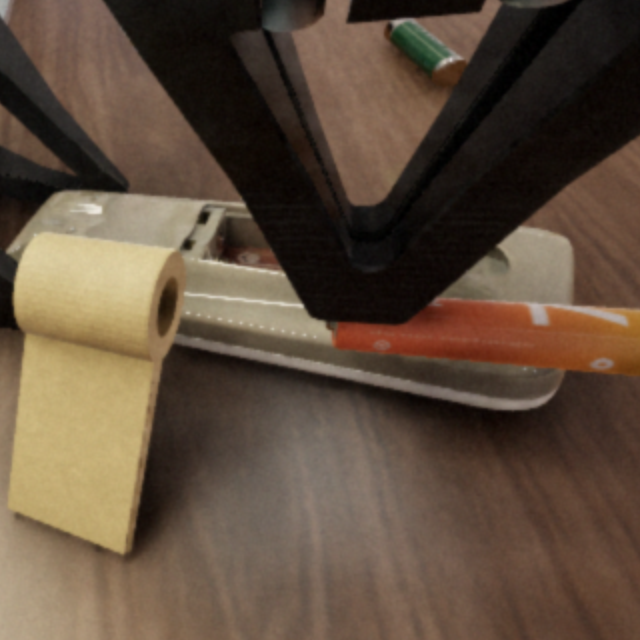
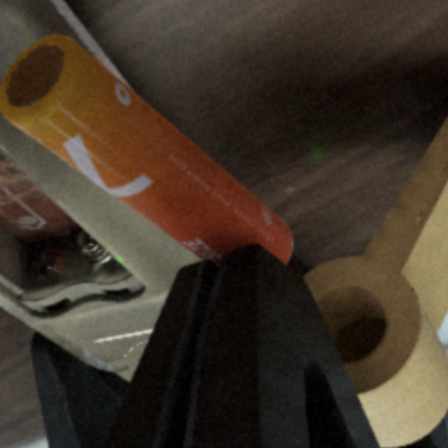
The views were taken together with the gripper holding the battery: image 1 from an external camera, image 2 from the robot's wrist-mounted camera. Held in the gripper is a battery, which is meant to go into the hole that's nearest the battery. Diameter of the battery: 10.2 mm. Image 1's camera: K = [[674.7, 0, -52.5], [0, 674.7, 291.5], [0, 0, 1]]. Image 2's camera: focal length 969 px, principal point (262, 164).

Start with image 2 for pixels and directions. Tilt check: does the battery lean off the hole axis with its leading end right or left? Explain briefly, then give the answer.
Leading end at (265, 256)
30 mm back along its center line: (123, 145)
If it were straight, that would be at (172, 138)
The difference has a component of 52.6 px left
At about 8.69 px/mm, that's 52.6 / 8.69 = 6.1 mm
Its back end leans asin(6.1 / 30) = 12° that way, so its leading end points right
=> right
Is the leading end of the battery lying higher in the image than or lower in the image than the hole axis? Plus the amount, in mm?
lower, 0.6 mm
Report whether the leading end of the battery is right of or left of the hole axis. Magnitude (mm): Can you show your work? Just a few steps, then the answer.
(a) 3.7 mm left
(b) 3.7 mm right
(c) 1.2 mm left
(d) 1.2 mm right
Leading end at (265, 256), hole at (346, 323)
Gap along the axis ≈ 27.4 mm
Pushed straight in, it lands at (323, 330)
Its miss has a component of 23.3 px left
Scale that way ≈ 6.37 px/mm
Offset = 23.3 / 6.37 = 3.7 mm
=> a
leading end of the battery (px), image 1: (326, 319)
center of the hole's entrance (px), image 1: (167, 306)
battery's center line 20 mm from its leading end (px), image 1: (462, 329)
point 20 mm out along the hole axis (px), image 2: (308, 271)
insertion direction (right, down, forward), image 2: [0.33, 0.49, 0.81]
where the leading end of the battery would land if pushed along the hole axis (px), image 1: (173, 293)
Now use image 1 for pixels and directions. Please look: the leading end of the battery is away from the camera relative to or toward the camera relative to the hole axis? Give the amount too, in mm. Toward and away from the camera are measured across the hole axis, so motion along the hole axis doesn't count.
away, 2.4 mm
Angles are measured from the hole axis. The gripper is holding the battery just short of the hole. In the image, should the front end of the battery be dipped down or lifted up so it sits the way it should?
up
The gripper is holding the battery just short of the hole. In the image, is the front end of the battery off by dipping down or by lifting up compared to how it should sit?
down
